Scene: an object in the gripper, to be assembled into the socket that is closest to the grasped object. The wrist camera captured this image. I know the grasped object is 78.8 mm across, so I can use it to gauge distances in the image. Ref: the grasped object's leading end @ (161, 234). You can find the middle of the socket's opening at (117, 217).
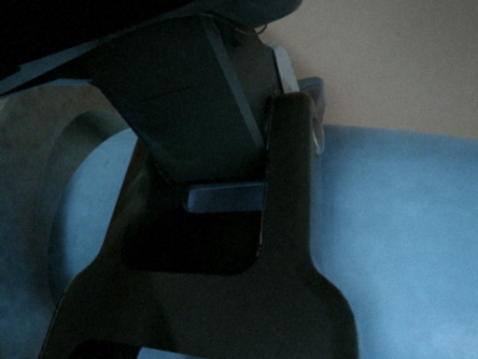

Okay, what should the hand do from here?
Tilt the object's rear end 8 degrees up in the image and 24 degrees away from the camera, pivoting on its leading end. Shift the object 6.9 mm up in the image and 1.7 mm away from the camera. Then guide it straight in.

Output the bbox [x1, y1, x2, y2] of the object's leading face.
[45, 124, 222, 355]

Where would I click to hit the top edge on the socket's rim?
(118, 116)

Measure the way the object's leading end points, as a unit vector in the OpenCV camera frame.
[-0.85, -0.03, 0.52]

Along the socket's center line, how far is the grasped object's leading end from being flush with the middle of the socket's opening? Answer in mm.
17.7 mm

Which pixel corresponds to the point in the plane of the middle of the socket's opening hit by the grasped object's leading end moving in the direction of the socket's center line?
(114, 236)

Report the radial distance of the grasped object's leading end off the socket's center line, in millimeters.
7.1 mm
